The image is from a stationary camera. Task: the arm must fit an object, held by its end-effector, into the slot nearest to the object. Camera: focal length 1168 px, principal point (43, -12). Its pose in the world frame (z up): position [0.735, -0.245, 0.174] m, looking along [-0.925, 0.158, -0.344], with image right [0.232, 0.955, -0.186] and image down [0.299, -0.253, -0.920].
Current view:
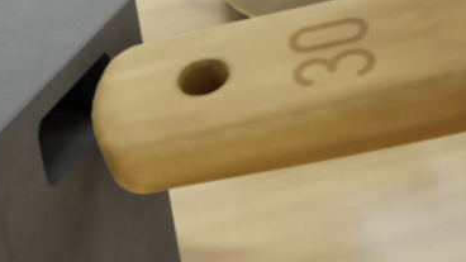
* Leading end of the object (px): (98, 125)
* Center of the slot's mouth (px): (80, 117)
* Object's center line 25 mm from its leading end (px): (265, 92)
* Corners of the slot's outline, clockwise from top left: (108, 48), (119, 109), (49, 192), (35, 126)
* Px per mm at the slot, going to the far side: 3.0
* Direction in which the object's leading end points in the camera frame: [-0.94, 0.22, 0.26]
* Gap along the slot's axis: 3.8 mm
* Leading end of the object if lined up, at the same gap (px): (102, 118)
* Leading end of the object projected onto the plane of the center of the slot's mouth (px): (75, 123)
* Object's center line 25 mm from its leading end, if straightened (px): (261, 136)
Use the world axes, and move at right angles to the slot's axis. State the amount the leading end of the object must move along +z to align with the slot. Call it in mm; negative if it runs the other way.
0.2
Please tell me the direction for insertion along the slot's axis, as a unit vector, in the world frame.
[-0.66, -0.76, 0.00]
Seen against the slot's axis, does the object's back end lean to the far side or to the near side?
Far side
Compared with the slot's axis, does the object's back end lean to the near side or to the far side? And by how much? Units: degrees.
Far side, 12°
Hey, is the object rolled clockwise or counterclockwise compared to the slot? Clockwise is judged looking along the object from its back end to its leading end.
Counterclockwise
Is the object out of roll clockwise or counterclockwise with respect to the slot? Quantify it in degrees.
Counterclockwise, 15°
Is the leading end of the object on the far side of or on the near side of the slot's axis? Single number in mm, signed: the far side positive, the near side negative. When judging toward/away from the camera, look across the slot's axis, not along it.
-1.5
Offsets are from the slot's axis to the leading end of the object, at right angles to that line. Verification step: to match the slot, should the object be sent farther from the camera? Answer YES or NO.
YES
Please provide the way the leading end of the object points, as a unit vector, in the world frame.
[-0.39, -0.91, -0.11]
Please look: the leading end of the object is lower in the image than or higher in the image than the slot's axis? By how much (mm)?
Lower, 1.1 mm
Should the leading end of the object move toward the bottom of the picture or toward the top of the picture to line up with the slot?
Up
